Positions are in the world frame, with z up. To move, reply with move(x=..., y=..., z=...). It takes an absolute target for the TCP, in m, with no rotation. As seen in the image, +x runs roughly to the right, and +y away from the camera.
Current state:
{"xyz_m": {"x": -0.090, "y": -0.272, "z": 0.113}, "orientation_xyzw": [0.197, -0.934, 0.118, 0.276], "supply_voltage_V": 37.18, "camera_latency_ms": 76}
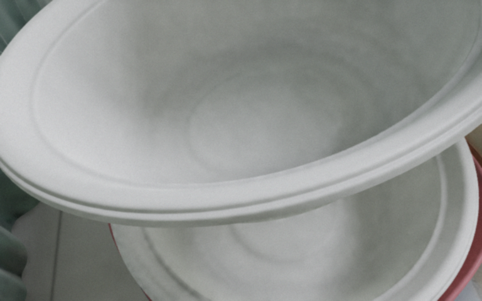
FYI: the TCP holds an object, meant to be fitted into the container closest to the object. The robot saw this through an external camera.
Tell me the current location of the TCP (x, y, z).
{"x": -0.090, "y": -0.272, "z": 0.113}
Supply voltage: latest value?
37.18 V
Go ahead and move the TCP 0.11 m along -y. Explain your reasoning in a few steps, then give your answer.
Now at {"x": -0.090, "y": -0.272, "z": 0.113}
Move by {"x": 0.000, "y": -0.110, "z": 0.000}
x: -0.090 + 0.000 = -0.090
y: -0.272 - 0.110 = -0.382
z: 0.113 + 0.000 = 0.113
=> move(x=-0.090, y=-0.382, z=0.113)
